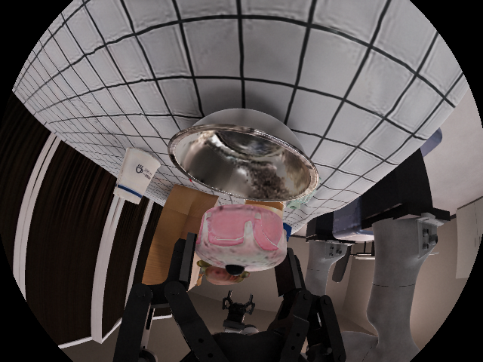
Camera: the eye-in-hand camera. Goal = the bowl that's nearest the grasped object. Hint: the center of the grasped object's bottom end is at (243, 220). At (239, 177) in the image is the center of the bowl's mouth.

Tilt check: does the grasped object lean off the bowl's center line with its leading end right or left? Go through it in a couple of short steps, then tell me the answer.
Leading end at (243, 220)
50 mm back along its center line: (239, 281)
If it were straight, that would be at (230, 279)
The difference has a component of 8.0 px right
At about 1.31 px/mm, that's 8.0 / 1.31 = 6.1 mm
Its tail end leans asin(6.1 / 50) = 7° that way, so its leading end points left
Answer: left
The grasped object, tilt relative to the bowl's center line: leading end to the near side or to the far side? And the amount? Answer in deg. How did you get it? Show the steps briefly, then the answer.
If it were straight, the grasped object would be seen about 81° from end-on
It's seen about 69° from end-on
Its tail end leans 81 - 69 = 12° to the near side, so its leading end points to the far side
Answer: 12° to the far side
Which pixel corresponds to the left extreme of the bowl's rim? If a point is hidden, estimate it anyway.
(174, 162)
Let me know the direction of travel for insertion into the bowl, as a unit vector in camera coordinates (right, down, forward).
[0.22, -0.90, 0.37]
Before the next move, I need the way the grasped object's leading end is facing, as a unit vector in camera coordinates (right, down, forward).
[0.08, -0.82, 0.57]
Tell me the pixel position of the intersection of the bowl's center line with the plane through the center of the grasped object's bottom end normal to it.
(229, 217)
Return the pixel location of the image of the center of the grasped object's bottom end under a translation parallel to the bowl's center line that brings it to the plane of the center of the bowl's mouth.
(252, 180)
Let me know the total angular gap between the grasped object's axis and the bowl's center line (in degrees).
15
